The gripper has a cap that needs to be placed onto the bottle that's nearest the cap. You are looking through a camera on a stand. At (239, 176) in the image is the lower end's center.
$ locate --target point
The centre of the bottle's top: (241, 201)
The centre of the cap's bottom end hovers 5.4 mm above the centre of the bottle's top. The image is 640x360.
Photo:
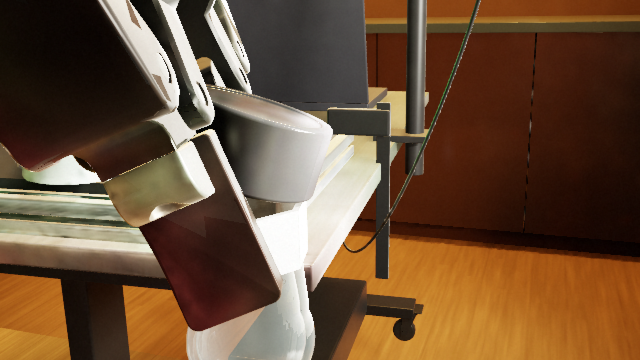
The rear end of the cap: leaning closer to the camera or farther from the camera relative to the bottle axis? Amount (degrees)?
0 degrees

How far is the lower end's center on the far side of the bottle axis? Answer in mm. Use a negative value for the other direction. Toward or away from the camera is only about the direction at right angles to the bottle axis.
+2.7

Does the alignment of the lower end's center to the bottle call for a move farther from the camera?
no

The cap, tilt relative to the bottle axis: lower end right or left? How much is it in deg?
18 degrees left

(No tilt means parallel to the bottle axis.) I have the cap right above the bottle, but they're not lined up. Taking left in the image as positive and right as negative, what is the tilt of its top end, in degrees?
-18°
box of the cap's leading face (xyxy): [163, 150, 311, 204]
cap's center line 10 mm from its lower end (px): (250, 135)
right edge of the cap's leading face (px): (312, 194)
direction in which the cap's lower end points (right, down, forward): [-0.29, 0.93, 0.21]
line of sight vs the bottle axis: 73 degrees
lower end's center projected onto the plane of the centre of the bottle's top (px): (240, 198)
